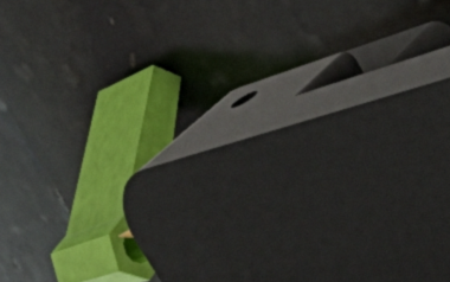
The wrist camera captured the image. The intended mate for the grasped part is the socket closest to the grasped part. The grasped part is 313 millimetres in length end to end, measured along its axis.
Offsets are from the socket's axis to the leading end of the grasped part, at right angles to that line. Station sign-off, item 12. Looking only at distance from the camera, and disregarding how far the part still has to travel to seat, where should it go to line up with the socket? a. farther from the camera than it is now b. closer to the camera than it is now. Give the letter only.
a
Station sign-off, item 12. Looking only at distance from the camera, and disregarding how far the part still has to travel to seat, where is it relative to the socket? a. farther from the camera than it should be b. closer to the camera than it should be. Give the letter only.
b
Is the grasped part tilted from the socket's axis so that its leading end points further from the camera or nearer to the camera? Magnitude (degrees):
Can't tell exactly from this view: probably between 11° nearer and 19° further. A closer look or another angle would help.
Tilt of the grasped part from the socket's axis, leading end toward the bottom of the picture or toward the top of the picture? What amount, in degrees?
Hard to tell from this view: probably between 8° up and 21° down. I'd look again from closer, or from another side.
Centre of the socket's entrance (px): [139, 244]
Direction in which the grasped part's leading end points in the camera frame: [-0.71, 0.27, 0.65]
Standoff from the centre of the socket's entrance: 1.0 mm
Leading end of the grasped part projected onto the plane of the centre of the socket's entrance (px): [117, 236]
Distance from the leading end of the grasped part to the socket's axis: 6.9 mm
